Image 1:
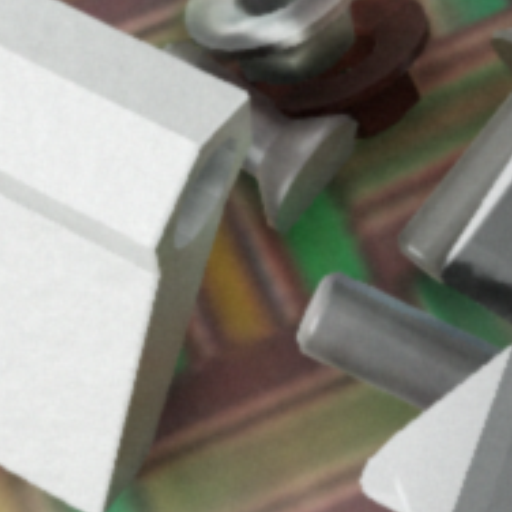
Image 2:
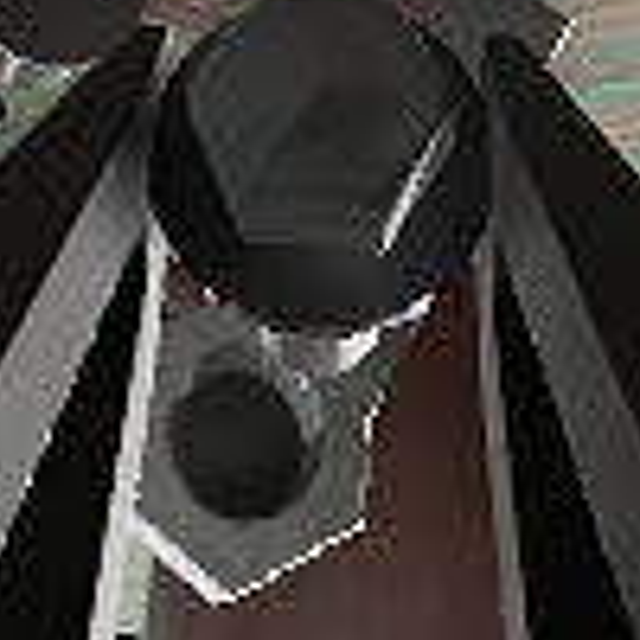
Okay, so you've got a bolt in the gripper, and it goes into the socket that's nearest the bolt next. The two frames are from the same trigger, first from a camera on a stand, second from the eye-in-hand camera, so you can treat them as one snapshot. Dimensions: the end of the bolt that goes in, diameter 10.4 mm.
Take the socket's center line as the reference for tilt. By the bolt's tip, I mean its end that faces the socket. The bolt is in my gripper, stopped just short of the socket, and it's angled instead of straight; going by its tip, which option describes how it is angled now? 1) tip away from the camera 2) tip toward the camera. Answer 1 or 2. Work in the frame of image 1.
2
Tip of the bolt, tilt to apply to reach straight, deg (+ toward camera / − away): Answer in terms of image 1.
-15°
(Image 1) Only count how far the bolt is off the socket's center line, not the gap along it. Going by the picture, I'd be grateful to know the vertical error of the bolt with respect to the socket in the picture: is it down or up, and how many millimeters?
Down, 6.2 mm
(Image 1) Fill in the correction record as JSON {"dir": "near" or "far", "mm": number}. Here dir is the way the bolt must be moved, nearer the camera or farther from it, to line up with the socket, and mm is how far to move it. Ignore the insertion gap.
{"dir": "near", "mm": 5.2}
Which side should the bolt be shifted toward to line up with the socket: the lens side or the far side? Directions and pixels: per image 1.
the lens side
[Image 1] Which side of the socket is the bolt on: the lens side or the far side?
the far side
